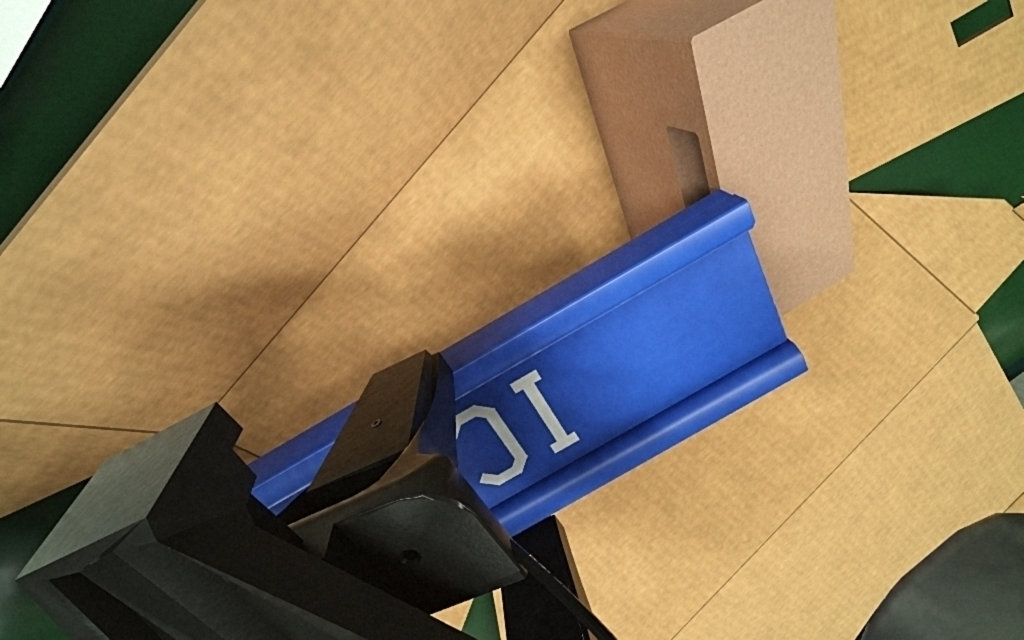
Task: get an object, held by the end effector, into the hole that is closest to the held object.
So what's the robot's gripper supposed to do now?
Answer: Tilt the object's rear end 11° closer to the camera, pivoting on its leading end. Twist it 6° clockwise, as seen from its rear end. Move the object 27 mm up in the image and 21 mm farther from the camera. Then push it straight in.
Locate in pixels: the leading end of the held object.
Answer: (766, 282)
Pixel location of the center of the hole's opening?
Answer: (701, 218)
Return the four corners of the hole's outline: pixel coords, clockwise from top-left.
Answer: (665, 124), (697, 133), (733, 302), (703, 285)
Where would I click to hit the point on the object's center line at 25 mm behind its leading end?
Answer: (691, 326)
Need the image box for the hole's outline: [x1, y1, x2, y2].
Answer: [665, 124, 733, 302]
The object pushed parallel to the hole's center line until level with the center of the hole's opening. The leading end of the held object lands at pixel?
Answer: (778, 276)
